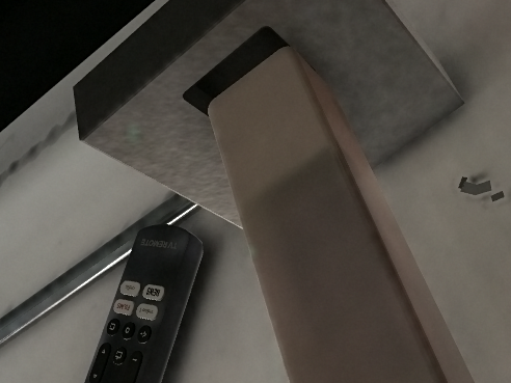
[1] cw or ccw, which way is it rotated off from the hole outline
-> cw
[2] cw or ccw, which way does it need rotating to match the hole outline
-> ccw
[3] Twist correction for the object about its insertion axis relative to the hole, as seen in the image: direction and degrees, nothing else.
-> counterclockwise 3°
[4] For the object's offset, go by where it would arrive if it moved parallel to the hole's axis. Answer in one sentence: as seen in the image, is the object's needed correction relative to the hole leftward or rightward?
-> Its needed correction is leftward.
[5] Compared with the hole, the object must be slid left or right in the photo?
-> Left
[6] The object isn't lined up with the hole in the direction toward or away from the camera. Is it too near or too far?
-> Too far
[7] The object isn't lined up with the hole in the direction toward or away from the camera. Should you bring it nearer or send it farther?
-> Nearer
